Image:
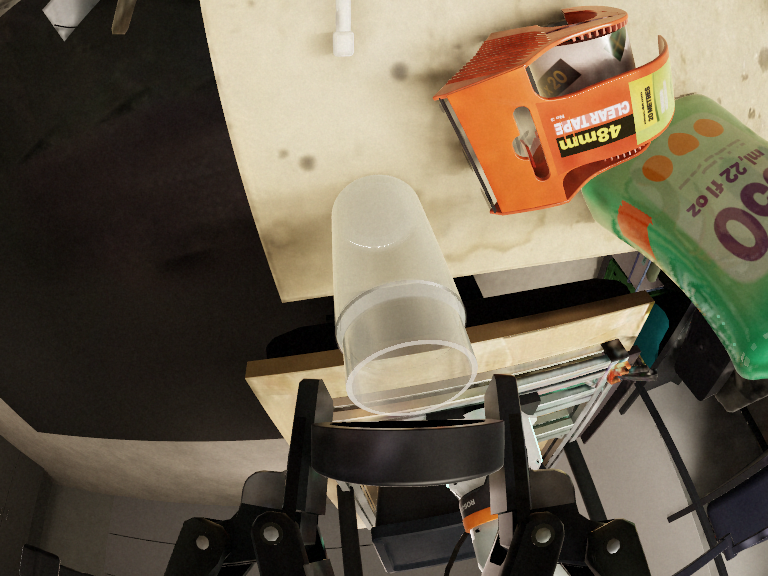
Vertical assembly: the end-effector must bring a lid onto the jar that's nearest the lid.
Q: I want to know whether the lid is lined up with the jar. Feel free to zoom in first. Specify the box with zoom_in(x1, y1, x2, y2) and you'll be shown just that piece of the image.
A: zoom_in(280, 270, 580, 570)
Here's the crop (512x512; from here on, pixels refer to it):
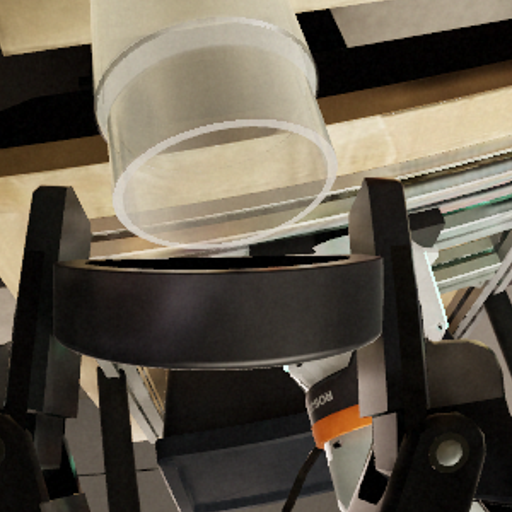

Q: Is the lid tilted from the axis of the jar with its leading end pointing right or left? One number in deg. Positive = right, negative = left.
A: +10

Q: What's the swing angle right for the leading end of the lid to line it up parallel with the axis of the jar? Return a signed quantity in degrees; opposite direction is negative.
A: -10

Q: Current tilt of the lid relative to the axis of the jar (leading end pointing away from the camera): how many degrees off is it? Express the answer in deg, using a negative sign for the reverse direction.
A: -29

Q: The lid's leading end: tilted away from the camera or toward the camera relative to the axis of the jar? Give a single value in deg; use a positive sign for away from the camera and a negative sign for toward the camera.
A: -29

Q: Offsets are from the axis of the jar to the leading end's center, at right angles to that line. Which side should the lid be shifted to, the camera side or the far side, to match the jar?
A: The far side, 6 mm.

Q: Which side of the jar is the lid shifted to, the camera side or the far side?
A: The camera side, 6 mm.
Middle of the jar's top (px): [227, 193]
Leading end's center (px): [217, 262]
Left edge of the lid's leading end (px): [58, 260]
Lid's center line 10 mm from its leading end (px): [218, 324]
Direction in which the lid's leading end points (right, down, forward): [-0.01, -0.95, 0.32]
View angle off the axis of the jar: 58 degrees
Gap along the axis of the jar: 1.6 cm
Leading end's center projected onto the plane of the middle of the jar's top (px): [202, 179]
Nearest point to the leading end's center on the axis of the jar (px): [244, 272]
